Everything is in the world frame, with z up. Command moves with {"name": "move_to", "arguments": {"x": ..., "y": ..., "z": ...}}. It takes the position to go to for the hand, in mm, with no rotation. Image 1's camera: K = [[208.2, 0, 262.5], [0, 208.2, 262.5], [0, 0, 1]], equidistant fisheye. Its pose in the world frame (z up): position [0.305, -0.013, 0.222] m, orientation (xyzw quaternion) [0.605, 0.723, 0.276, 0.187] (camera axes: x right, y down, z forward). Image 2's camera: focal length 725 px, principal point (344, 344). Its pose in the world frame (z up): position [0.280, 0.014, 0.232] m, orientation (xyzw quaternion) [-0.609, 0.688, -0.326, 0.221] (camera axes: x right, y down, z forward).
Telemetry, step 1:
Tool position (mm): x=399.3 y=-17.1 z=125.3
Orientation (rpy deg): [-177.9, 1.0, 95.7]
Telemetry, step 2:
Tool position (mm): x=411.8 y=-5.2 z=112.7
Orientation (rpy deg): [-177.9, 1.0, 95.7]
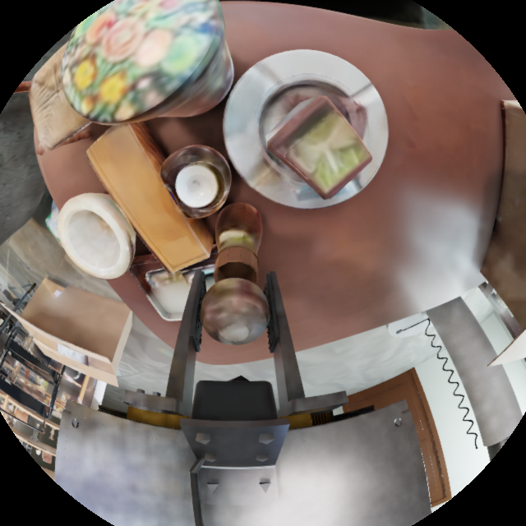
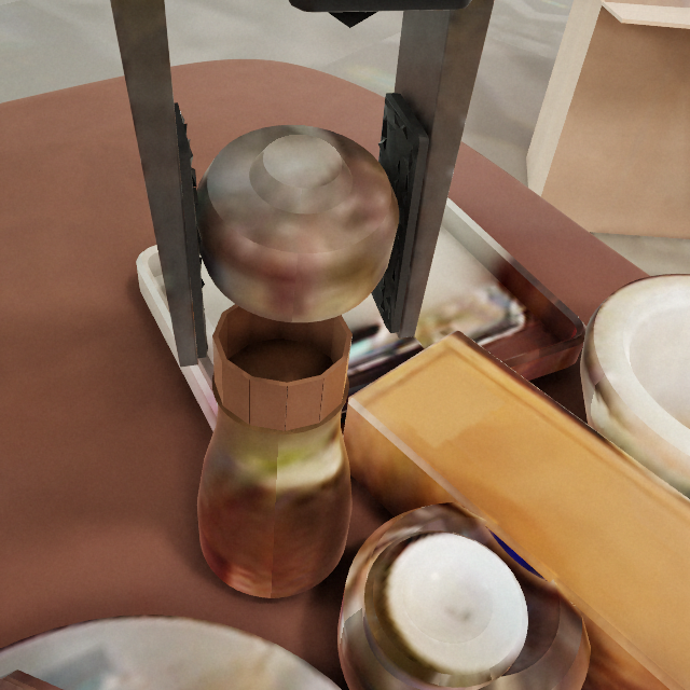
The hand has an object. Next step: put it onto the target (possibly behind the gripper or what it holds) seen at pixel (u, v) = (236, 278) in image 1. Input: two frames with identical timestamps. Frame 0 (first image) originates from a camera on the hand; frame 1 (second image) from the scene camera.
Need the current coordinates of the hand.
x=411.8 y=-5.2 z=112.7

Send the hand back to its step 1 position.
{"name": "move_to", "arguments": {"x": 399.3, "y": -17.1, "z": 125.3}}

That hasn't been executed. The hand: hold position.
{"name": "move_to", "arguments": {"x": 411.8, "y": -5.2, "z": 112.7}}
